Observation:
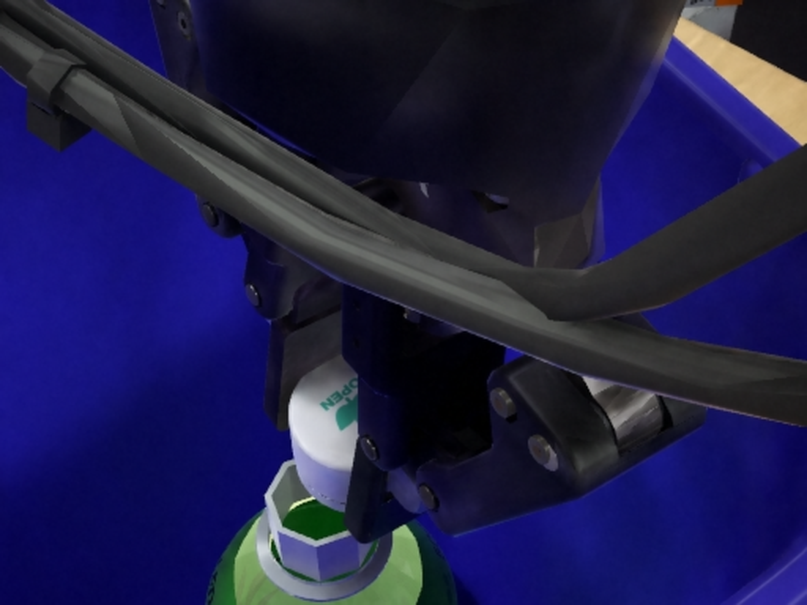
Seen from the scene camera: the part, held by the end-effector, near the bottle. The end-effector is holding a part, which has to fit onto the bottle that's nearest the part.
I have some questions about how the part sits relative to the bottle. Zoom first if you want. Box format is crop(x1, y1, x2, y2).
crop(150, 255, 500, 605)
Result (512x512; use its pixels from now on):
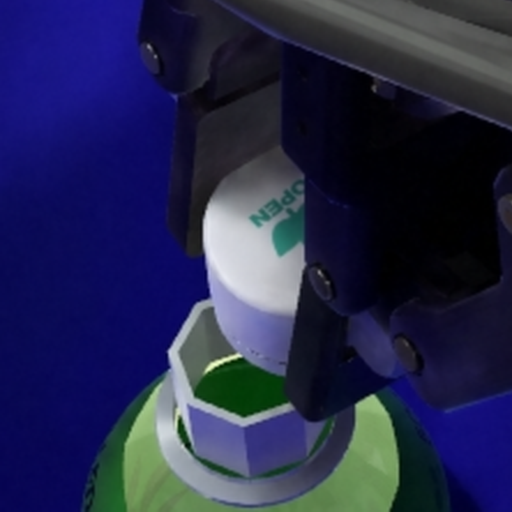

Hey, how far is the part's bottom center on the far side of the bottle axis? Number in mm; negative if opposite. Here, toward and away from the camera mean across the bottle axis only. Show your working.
Bottom at (309, 291), bottle at (248, 354)
Gap along the axis ≈ 4.6 mm
Pushed straight on, it lands at (310, 306)
Its miss has a component of 41.1 px away from the camera
Scale that way ≈ 5.65 px/mm
Offset = 41.1 / 5.65 = 7.3 mm
Final answer: 7.3

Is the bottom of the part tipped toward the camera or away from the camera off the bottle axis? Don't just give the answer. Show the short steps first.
If it were straight, the part would be seen about 31° from end-on
It's seen about 28° from end-on
Its back end leans 31 - 28 = 3° toward the camera, so its bottom points away from the camera
Final answer: Away

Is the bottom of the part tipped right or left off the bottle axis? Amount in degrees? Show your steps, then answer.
Bottom at (309, 291)
20 mm back along its center line: (304, 226)
If it were straight, that would be at (305, 220)
The difference has a component of 1.8 px left
At about 6.86 px/mm, that's 1.8 / 6.86 = 0.3 mm
Its back end leans asin(0.3 / 20) = 1° that way, so its bottom points right
Final answer: Right, 1 degree

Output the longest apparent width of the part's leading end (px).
193 px

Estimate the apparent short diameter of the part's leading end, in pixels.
171 px

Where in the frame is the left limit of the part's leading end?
(212, 301)

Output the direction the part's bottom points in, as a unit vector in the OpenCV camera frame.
[0.02, 0.56, 0.83]

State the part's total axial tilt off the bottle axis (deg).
3 degrees
